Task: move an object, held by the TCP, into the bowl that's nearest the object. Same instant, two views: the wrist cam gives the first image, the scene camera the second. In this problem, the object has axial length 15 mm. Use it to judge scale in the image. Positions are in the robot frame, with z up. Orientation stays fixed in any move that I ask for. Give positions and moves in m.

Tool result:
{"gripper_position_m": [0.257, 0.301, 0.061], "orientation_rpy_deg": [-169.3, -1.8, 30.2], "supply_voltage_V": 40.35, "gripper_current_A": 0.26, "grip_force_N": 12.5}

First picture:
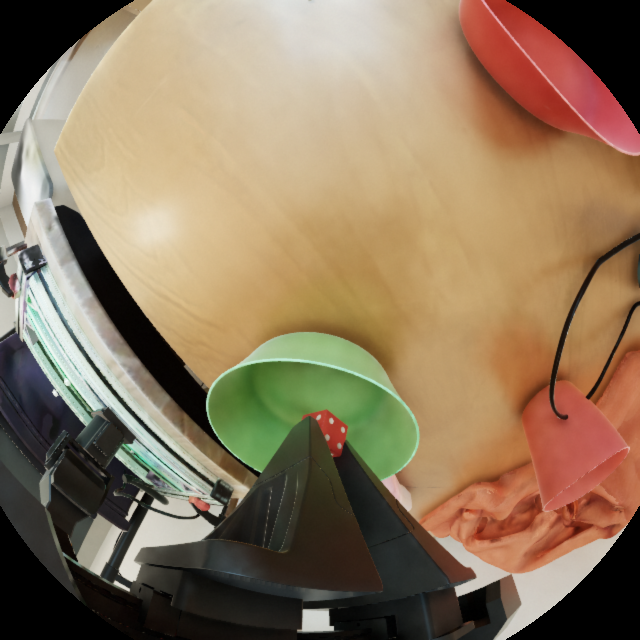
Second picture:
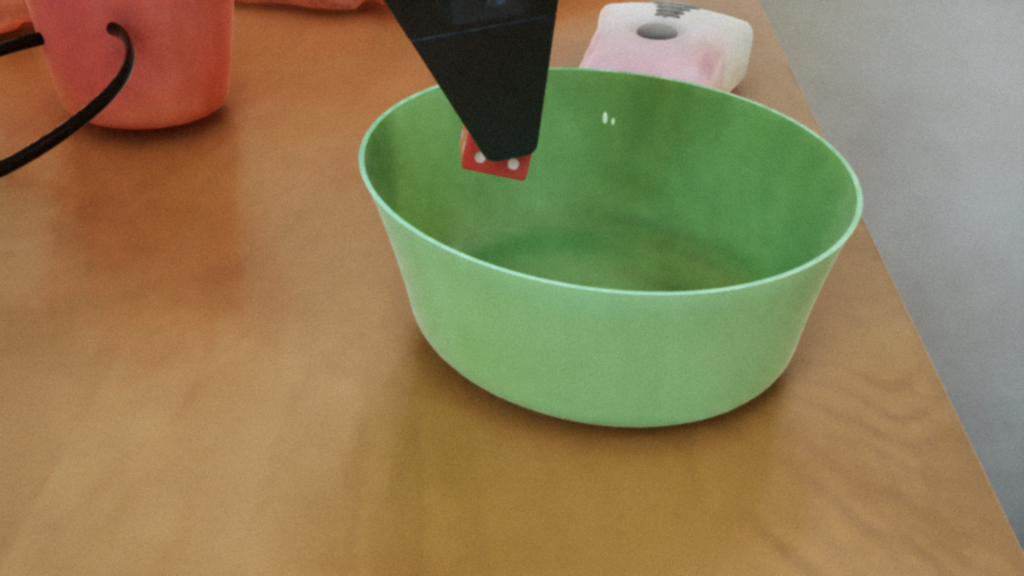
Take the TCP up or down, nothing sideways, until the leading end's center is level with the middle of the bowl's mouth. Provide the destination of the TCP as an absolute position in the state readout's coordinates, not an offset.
[0.257, 0.301, 0.053]
